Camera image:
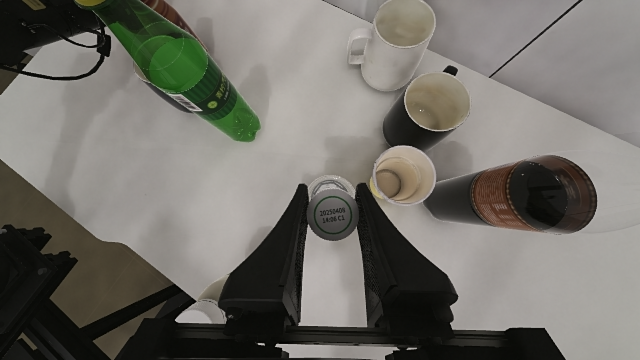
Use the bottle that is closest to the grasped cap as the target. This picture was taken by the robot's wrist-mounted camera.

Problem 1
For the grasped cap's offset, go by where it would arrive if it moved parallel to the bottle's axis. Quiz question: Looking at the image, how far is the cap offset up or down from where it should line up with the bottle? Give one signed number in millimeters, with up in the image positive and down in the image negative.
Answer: -10 mm

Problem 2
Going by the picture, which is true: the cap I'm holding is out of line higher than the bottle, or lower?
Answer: lower

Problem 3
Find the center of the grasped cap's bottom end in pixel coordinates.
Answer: [332, 211]

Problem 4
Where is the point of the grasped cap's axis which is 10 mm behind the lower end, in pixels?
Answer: [332, 213]

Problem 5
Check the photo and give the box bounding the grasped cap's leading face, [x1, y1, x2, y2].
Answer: [308, 187, 356, 235]

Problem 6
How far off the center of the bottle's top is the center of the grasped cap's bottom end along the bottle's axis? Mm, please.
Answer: Can't tell exactly from nearly end-on: roughly 13 to 29 mm. A look from the side would settle it.

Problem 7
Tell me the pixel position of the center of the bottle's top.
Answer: [329, 197]

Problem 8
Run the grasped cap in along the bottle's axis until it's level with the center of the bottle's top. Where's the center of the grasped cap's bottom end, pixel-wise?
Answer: [332, 210]

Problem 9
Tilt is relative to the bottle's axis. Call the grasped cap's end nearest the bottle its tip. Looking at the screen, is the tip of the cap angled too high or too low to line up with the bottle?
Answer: Too high

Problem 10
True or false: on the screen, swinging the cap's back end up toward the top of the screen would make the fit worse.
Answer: False

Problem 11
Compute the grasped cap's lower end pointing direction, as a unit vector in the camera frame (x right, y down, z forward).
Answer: [0.03, 0.00, 1.00]
